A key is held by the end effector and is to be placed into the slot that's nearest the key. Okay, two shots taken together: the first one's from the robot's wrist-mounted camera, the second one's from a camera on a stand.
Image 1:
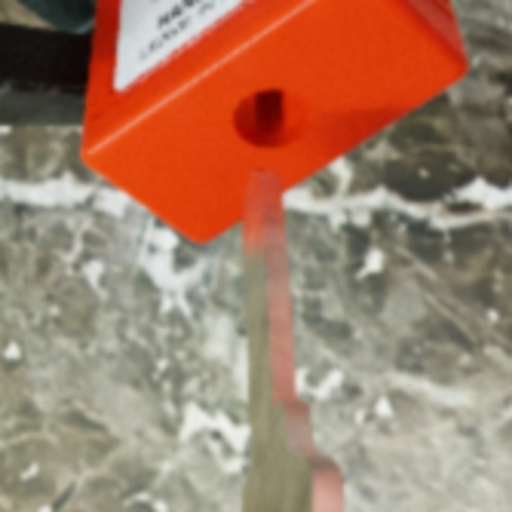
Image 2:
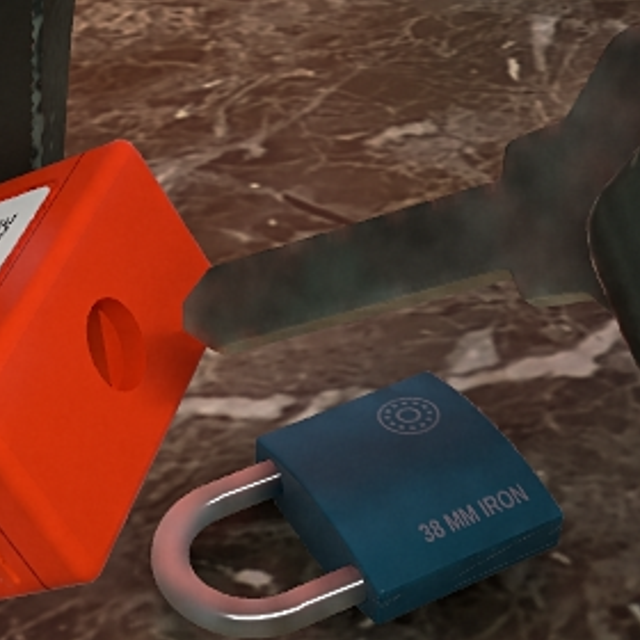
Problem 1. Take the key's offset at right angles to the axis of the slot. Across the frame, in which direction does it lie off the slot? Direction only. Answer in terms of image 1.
left
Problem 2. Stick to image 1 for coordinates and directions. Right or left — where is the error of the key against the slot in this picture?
Left
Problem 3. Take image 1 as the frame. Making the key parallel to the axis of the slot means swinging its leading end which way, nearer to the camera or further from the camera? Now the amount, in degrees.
0°
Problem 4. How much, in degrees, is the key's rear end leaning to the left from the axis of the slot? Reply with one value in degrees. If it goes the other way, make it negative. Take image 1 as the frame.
0
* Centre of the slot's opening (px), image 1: x=272, y=119
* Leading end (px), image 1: x=260, y=178
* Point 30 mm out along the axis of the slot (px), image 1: x=291, y=356
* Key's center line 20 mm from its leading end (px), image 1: x=269, y=344
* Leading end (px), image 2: x=188, y=319
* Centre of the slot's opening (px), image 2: x=116, y=344
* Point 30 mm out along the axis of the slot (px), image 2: x=429, y=254
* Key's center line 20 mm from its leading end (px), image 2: x=403, y=257
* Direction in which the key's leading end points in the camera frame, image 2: [-0.80, 0.22, 0.56]
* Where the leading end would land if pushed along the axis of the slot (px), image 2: x=105, y=343
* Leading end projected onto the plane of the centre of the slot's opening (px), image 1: x=257, y=119
